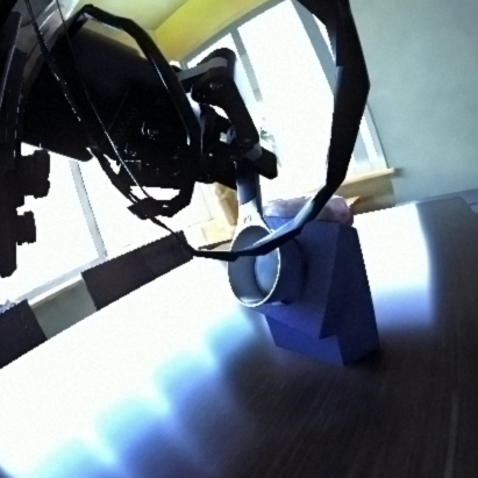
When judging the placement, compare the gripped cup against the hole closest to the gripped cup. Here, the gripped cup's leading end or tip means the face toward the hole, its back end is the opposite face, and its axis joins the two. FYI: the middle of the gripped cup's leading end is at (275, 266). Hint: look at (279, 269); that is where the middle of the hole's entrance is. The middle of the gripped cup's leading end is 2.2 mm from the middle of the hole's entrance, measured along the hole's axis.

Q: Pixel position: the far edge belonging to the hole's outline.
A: (255, 269)
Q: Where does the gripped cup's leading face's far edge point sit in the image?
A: (253, 266)
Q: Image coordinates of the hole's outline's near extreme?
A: (308, 270)
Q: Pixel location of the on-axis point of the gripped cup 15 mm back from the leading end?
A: (260, 265)
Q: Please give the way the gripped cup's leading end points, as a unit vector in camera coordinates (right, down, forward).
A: [0.75, 0.06, 0.66]
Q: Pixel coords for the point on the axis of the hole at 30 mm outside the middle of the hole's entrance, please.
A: (249, 269)
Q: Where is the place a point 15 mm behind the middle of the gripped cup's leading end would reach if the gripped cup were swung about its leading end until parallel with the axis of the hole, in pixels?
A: (261, 266)
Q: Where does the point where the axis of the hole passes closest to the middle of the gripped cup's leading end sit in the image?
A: (277, 269)
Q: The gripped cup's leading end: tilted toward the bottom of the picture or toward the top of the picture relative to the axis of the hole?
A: down
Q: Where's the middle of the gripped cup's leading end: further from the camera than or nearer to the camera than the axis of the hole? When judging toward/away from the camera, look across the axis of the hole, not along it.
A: further
